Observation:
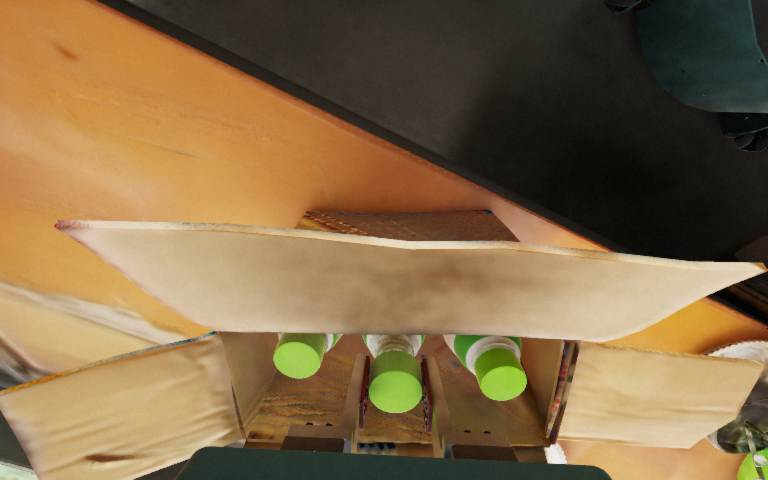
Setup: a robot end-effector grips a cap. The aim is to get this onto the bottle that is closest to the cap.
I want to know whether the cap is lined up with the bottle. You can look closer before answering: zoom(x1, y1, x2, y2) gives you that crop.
zoom(340, 300, 450, 410)
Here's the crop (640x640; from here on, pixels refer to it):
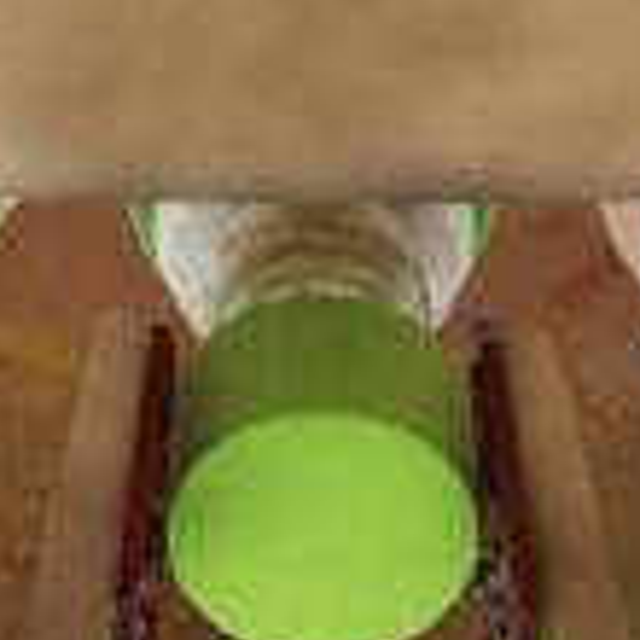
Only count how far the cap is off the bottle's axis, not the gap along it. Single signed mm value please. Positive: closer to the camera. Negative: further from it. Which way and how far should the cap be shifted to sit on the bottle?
-6
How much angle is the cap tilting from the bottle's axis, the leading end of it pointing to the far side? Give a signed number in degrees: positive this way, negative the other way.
3
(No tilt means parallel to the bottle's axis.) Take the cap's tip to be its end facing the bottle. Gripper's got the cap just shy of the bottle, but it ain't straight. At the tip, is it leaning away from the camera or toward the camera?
Away
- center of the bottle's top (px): (317, 357)
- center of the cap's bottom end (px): (320, 419)
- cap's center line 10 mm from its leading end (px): (321, 491)
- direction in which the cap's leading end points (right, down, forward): [0.02, -0.33, 0.95]
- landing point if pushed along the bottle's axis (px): (317, 317)
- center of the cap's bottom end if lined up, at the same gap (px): (319, 462)
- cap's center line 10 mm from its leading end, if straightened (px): (322, 495)
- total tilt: 3°
